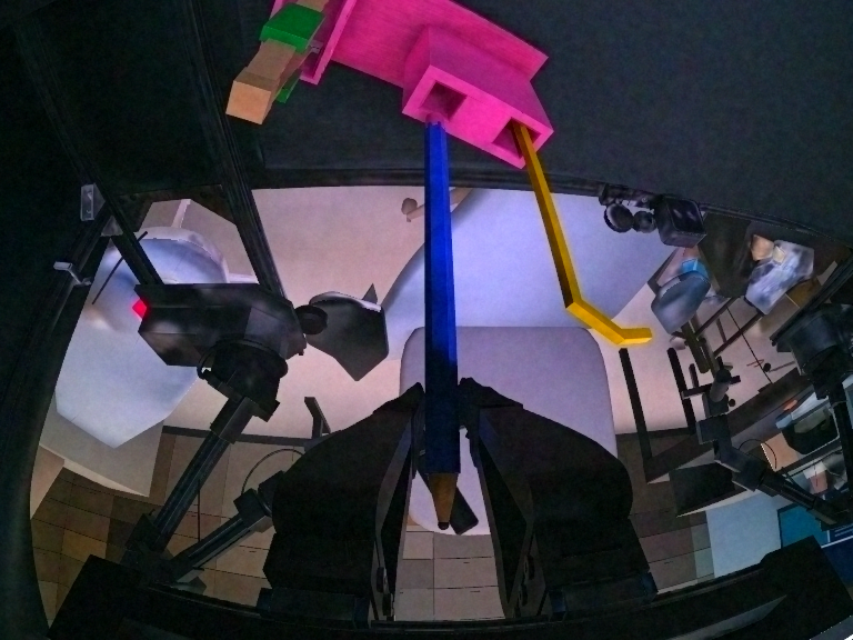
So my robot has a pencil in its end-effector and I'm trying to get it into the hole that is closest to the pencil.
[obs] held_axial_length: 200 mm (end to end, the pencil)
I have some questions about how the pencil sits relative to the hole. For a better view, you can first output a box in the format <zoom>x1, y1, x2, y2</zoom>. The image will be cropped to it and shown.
<zoom>370, 50, 490, 170</zoom>
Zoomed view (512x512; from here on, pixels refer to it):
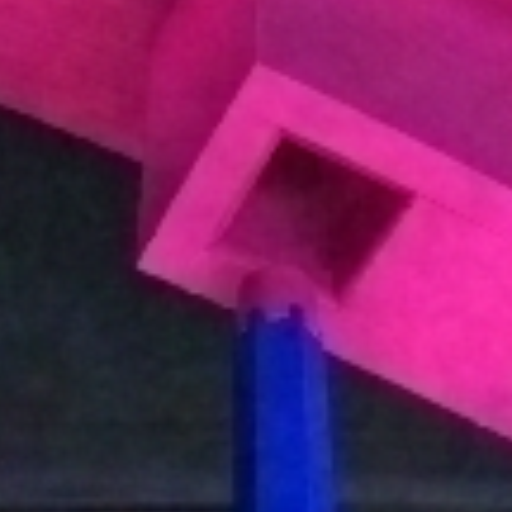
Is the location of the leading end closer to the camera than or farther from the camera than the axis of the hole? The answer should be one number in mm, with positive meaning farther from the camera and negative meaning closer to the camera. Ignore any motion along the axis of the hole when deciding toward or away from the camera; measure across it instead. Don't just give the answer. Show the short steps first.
Leading end at (277, 292), hole at (309, 220)
Gap along the axis ≈ 6.6 mm
Pushed straight in, it lands at (275, 269)
Its miss has a component of 47.1 px farther from the camera
Scale that way ≈ 6.52 px/mm
Offset = 47.1 / 6.52 = 7.2 mm
=> +7.2
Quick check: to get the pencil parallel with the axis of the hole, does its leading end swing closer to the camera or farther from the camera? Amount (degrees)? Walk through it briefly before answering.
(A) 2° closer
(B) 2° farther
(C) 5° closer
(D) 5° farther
If it were straight, the pencil would be seen about 29° from end-on
It's seen about 34° from end-on
Its back end leans 34 - 29 = 5° farther from the camera, so its leading end points closer to the camera
=> D
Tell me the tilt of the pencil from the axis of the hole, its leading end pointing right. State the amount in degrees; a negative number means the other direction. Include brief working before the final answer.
Leading end at (277, 292)
30 mm back along its center line: (281, 431)
If it were straight, that would be at (283, 413)
The difference has a component of 3.3 px left
At about 8.55 px/mm, that's 3.3 / 8.55 = 0.4 mm
Its back end leans asin(0.4 / 30) = 1° that way, so its leading end points right
=> +1
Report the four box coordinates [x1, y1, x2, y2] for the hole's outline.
[205, 129, 414, 307]
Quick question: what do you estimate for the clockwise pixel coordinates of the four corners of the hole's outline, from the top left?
(278, 129), (414, 194), (337, 307), (205, 247)
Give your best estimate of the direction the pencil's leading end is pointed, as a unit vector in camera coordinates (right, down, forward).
[0.00, -0.88, 0.48]
